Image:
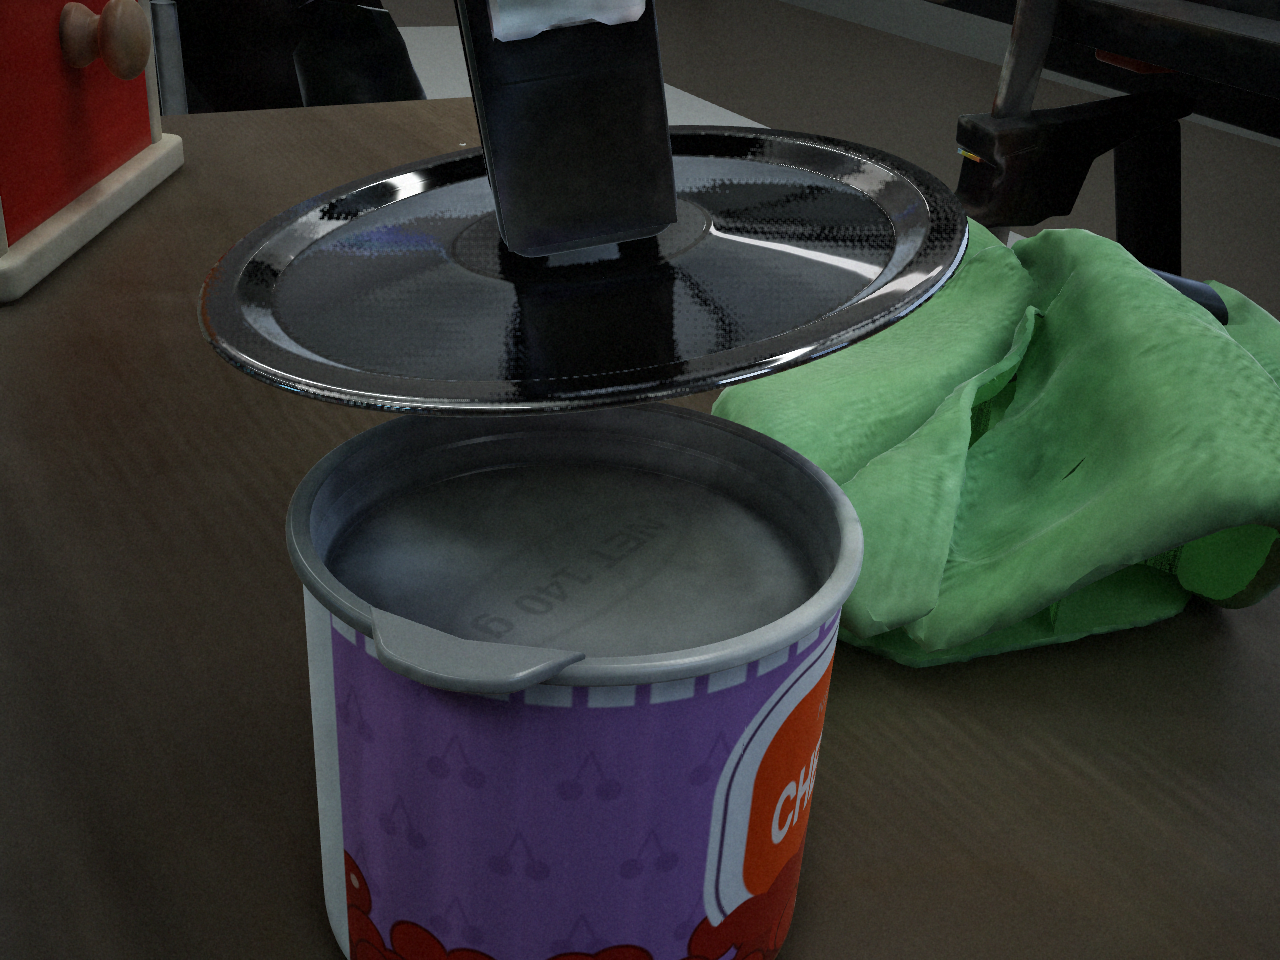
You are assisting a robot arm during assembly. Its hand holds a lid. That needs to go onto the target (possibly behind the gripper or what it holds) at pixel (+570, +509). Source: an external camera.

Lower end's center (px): (583, 252)
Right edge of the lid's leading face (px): (959, 216)
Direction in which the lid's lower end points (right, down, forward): [0.09, 0.87, 0.49]
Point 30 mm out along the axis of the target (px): (580, 259)
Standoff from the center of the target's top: 19 mm
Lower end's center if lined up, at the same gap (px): (576, 352)

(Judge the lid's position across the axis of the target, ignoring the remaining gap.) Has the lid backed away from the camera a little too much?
Yes

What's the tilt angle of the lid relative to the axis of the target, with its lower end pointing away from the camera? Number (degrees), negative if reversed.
+2

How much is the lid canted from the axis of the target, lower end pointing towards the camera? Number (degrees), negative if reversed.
-2

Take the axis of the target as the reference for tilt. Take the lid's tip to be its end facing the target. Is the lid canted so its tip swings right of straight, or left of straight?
Right

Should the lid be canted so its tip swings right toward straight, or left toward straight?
Left
